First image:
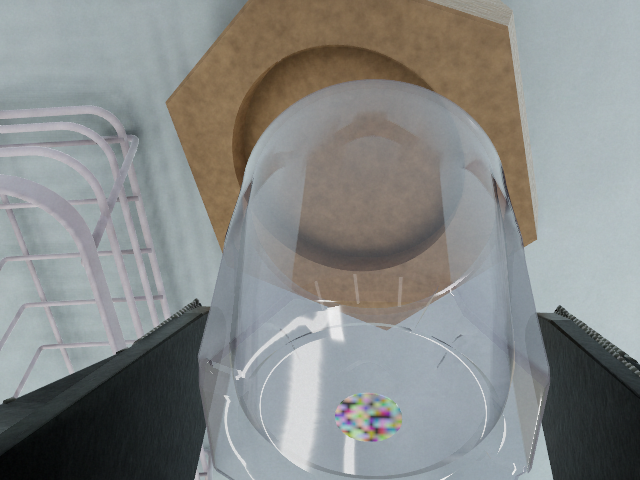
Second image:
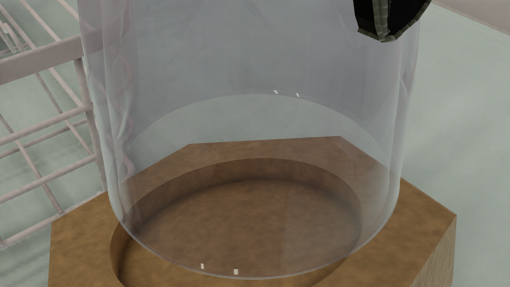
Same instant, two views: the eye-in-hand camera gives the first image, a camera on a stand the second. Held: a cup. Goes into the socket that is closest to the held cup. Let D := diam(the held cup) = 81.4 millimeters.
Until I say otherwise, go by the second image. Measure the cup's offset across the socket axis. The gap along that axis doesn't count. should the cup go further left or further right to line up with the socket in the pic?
further left
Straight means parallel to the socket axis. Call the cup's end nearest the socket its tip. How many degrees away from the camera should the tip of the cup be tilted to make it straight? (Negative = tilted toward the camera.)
-12°
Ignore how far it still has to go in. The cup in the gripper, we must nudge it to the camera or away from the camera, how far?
Away from the camera, 15 mm.
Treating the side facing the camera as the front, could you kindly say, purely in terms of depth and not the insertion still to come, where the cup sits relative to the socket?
In front of it
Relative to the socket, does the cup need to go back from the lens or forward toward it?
Back from the lens, 15 mm.
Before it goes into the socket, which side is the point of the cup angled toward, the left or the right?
It's angled toward the left.
